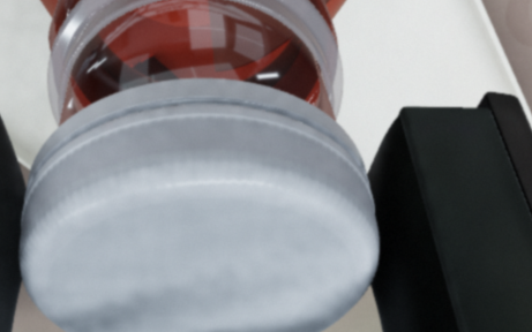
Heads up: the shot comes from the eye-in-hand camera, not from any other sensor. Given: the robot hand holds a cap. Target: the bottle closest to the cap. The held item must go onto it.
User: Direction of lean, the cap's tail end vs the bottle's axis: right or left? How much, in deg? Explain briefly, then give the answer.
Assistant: Leading end at (200, 208)
10 mm back along its center line: (203, 278)
If it were straight, that would be at (202, 272)
The difference has a component of 1.0 px right
At about 9.08 px/mm, that's 1.0 / 9.08 = 0.1 mm
Its tail end leans asin(0.1 / 10) = 1° that way, so its leading end points left
Answer: right, 1°
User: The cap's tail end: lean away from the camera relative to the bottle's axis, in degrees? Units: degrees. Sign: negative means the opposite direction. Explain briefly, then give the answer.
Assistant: If it were straight, the cap would be seen about 45° from end-on
It's seen about 51° from end-on
Its tail end leans 51 - 45 = 6° farther from the camera, so its leading end points closer to the camera
Answer: 6
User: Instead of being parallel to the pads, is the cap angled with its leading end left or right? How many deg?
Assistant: 0°
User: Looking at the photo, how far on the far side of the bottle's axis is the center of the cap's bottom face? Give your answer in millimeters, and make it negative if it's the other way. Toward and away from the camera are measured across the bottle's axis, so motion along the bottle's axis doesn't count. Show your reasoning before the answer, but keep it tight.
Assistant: Leading end at (200, 208), bottle at (201, 167)
Gap along the axis ≈ 5.0 mm
Pushed straight on, it lands at (200, 180)
Its miss has a component of 12.7 px farther from the camera
Scale that way ≈ 5.95 px/mm
Offset = 12.7 / 5.95 = 2.1 mm
Answer: 2.1
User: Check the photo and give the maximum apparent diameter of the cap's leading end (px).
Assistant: 338 px
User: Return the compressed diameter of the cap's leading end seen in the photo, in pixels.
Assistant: 216 px
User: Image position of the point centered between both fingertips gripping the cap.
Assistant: (199, 124)
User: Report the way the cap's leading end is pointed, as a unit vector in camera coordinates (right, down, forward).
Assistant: [-0.07, -0.78, 0.62]
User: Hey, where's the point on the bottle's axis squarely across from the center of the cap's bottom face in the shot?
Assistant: (202, 195)
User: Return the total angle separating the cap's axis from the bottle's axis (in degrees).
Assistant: 6°
